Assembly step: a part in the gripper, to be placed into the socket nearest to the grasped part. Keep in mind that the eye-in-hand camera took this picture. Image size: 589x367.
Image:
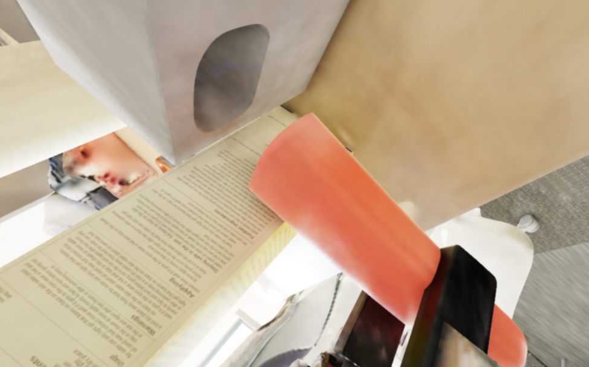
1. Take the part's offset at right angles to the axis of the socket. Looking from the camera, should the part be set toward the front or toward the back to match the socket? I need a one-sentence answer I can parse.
It should be set toward the front.
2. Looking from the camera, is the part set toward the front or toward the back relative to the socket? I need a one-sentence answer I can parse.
It is set toward the back.
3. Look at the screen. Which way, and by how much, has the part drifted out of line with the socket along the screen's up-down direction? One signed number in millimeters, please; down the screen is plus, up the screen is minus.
+5 mm
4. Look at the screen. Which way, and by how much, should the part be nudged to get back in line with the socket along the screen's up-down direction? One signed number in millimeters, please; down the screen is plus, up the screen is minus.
-5 mm
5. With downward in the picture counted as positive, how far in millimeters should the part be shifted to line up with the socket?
-5 mm
